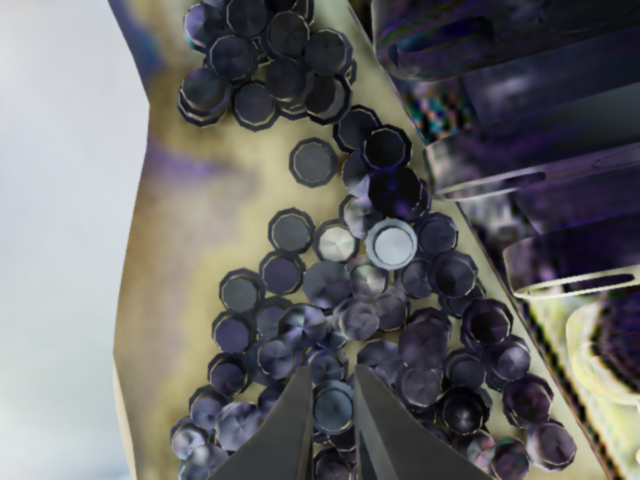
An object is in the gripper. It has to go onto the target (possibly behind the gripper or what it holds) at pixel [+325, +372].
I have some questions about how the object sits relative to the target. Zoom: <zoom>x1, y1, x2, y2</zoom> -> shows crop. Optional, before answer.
<zoom>250, 330, 380, 460</zoom>
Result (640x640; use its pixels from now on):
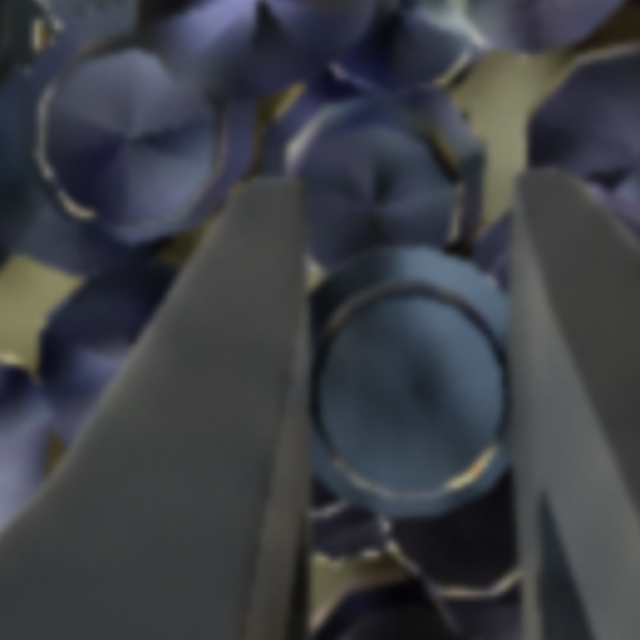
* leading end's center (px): (406, 376)
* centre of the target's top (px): (372, 207)
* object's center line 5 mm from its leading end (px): (411, 394)
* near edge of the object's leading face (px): (402, 243)
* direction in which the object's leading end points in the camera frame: [-0.01, 0.18, 0.98]
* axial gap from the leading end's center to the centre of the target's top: 7.8 mm
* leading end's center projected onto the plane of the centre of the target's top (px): (404, 307)
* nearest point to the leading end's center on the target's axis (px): (372, 271)
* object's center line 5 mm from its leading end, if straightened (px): (408, 426)
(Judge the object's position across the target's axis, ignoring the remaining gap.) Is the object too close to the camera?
No.
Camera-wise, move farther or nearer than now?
Nearer
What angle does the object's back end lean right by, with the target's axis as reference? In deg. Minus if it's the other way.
2
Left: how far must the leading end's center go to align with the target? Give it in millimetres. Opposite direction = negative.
1.6
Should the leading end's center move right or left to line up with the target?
left
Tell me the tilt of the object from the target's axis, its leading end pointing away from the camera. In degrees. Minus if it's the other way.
18
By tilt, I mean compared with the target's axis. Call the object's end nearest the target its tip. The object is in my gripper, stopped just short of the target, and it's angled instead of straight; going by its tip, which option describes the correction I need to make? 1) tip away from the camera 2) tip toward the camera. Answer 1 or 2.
2
